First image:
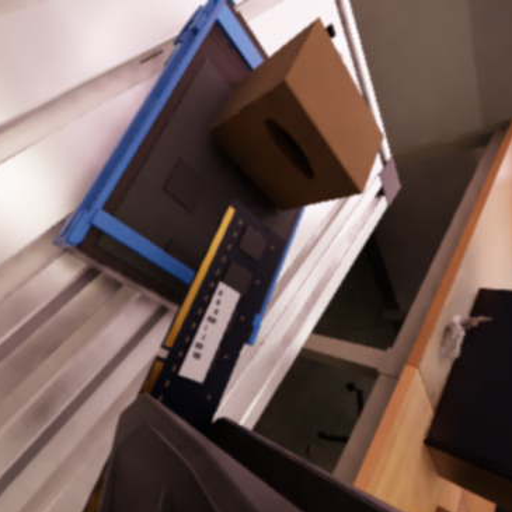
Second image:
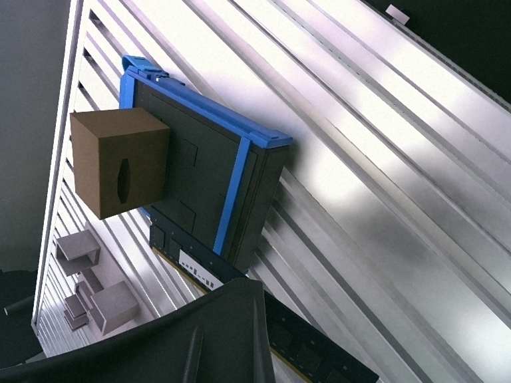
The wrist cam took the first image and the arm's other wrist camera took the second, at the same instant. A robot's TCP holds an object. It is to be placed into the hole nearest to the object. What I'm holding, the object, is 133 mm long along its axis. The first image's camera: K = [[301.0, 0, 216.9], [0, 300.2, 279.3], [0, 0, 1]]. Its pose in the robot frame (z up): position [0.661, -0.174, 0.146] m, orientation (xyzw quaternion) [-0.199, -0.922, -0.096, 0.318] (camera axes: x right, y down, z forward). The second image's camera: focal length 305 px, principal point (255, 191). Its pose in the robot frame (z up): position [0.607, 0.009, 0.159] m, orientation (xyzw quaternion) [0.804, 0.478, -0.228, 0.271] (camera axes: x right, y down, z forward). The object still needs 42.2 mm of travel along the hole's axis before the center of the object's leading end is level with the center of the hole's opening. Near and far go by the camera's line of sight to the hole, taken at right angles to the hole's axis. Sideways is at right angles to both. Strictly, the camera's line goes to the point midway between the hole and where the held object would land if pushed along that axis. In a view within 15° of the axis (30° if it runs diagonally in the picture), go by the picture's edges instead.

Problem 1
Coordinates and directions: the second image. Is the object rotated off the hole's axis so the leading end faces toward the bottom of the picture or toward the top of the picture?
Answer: down

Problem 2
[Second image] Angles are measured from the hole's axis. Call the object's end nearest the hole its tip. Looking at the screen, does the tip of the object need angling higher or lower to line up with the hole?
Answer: Higher

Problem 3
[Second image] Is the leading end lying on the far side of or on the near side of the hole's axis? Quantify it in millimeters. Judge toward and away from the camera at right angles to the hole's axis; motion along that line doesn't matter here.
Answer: near side, 1.0 mm

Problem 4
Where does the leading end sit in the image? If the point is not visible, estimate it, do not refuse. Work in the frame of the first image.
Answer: (260, 221)

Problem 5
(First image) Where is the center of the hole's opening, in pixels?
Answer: (291, 150)

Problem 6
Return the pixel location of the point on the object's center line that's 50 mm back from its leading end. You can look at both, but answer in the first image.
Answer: (204, 347)

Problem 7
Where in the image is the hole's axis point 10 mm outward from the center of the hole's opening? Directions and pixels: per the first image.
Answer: (283, 168)

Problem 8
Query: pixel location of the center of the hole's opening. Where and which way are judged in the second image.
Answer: (124, 182)

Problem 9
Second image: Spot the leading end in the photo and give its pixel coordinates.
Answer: (150, 226)

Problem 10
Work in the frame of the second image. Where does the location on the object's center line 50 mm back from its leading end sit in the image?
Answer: (211, 275)

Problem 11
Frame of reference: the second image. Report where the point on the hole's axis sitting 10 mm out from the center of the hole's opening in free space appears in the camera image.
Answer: (132, 189)

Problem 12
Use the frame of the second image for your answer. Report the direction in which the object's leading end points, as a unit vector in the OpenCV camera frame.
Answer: [-0.77, -0.44, 0.45]

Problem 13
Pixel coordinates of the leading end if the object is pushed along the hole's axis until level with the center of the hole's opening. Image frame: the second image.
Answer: (113, 189)

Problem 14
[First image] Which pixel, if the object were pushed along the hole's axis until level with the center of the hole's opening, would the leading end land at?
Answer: (300, 138)

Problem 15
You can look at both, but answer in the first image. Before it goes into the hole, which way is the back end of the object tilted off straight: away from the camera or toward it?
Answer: The back end is tilted 4.7° away from the camera.

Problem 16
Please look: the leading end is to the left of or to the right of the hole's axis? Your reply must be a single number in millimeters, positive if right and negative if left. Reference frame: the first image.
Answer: 0.9
